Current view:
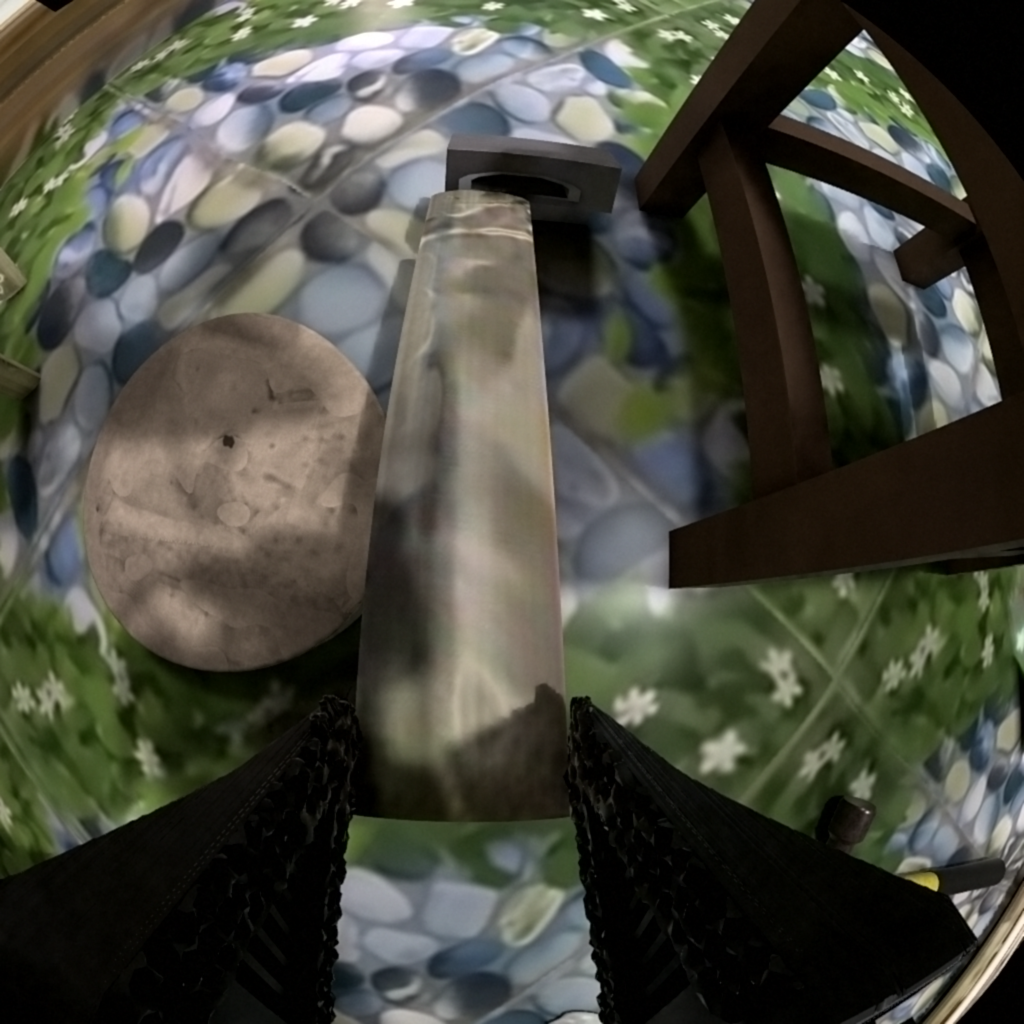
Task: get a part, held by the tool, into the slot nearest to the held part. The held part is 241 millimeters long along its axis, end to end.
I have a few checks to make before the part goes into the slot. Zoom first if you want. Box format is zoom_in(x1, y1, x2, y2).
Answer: zoom_in(320, 100, 680, 460)
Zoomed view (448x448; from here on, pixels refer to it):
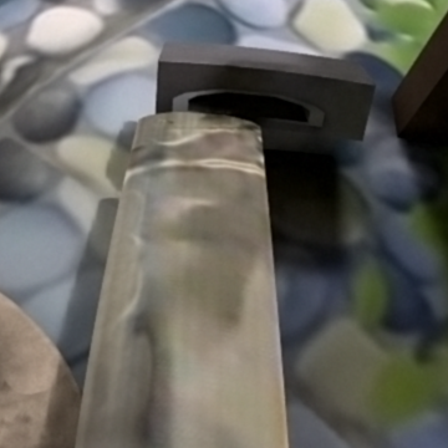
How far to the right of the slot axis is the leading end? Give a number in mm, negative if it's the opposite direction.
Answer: -19.2
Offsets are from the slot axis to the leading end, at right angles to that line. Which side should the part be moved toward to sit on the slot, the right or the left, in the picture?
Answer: right
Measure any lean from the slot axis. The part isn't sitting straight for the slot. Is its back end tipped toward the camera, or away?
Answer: Away
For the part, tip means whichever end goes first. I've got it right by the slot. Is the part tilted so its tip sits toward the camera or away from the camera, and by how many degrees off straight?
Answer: Tip toward the camera, 6°
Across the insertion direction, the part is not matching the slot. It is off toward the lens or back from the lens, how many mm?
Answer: Back from the lens, 5.4 mm.
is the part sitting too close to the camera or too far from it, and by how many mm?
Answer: too far from the camera, 5.4 mm
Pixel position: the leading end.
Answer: x=199, y=122
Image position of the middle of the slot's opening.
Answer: x=249, y=105
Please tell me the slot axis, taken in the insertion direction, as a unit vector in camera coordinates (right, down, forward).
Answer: [-0.03, -0.82, 0.57]
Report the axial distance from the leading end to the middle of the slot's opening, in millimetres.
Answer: 4.9 mm
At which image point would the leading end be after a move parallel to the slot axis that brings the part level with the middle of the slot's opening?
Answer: x=199, y=118
